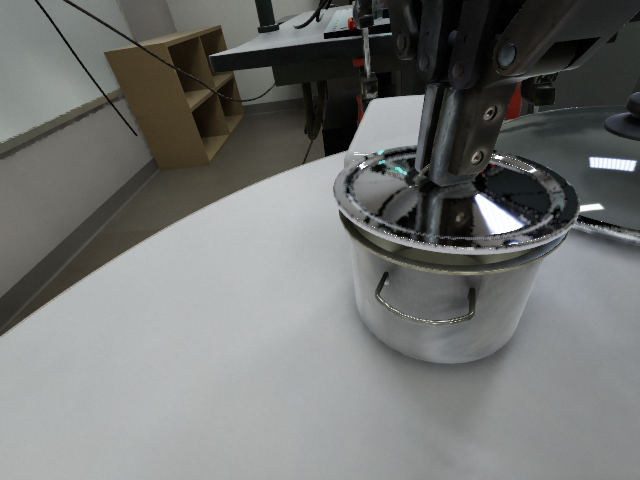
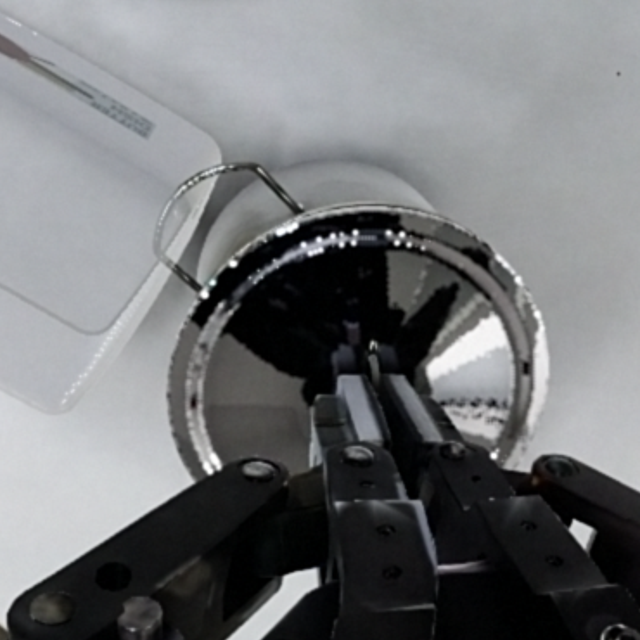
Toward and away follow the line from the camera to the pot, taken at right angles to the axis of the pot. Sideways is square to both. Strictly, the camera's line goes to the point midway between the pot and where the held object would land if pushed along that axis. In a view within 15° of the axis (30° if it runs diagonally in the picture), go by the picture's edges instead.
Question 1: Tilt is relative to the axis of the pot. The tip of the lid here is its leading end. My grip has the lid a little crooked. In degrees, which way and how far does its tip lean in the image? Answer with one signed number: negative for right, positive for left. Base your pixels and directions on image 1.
2°
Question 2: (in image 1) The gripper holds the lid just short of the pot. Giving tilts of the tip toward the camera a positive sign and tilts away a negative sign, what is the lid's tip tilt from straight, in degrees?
+4°
